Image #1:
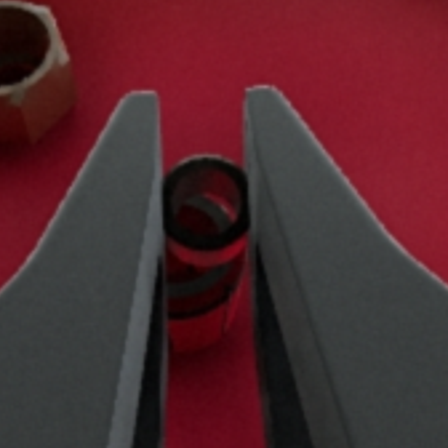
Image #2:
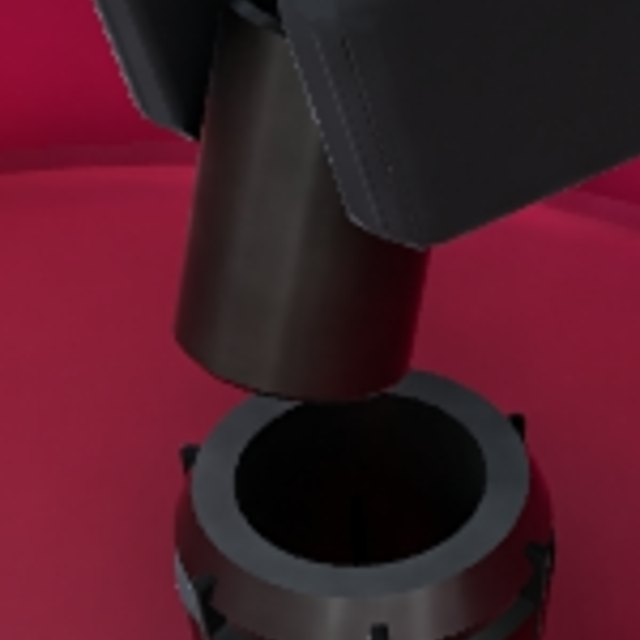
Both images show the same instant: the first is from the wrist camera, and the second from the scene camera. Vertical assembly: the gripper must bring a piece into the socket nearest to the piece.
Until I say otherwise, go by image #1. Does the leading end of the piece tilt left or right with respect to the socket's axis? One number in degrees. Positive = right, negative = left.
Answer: 0
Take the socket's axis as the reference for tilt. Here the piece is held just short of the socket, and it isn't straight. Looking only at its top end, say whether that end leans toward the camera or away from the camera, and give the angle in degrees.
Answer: Toward the camera, 20°
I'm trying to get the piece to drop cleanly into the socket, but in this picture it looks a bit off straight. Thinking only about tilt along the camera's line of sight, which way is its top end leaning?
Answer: Toward the camera
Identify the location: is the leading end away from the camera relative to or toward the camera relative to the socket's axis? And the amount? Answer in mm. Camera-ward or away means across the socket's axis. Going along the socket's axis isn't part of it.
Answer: Toward, 0.4 mm
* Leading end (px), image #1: [205, 223]
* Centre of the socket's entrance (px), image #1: [175, 243]
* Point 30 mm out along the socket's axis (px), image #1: [155, 94]
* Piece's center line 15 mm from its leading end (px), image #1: [206, 202]
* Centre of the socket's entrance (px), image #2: [360, 477]
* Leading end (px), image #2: [290, 352]
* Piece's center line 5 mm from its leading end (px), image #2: [309, 238]
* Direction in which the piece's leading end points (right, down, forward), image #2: [-0.16, 0.87, 0.46]
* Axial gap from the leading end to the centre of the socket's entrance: 4.7 mm
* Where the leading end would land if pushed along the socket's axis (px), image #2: [297, 438]
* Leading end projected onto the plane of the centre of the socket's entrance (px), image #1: [207, 242]
